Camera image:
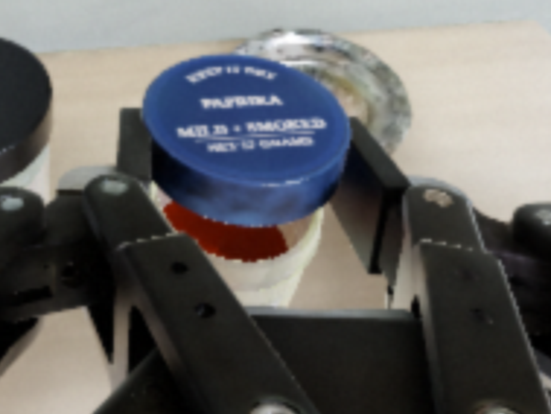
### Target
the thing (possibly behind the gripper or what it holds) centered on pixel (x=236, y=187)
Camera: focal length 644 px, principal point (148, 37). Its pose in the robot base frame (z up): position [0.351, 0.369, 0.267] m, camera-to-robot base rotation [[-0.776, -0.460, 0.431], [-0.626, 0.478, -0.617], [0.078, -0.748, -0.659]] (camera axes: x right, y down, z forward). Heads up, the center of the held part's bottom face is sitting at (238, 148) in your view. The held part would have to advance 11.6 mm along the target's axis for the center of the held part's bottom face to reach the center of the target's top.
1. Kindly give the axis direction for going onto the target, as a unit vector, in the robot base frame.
[0.00, 0.00, -1.00]
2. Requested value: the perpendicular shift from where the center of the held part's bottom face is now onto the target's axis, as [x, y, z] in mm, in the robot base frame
[-2.8, 1.9, 0.0]
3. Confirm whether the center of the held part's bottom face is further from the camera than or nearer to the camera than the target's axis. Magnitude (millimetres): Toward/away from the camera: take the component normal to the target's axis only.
2.8 mm further
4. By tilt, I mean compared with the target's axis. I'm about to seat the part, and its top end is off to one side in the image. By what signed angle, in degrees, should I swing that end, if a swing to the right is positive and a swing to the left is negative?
4°
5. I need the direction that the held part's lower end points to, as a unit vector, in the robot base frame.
[-0.12, 0.11, -0.99]
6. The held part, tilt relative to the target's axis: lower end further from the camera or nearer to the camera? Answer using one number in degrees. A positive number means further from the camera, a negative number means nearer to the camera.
-8
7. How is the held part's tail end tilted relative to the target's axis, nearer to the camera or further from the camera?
further
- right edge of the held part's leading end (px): (341, 173)
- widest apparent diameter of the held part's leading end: 206 px
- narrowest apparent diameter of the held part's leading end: 134 px
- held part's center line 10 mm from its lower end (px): (243, 117)
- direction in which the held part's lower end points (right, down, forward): [-0.05, 0.85, 0.53]
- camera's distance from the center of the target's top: 17.4 cm
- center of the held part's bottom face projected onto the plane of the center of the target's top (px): (231, 176)
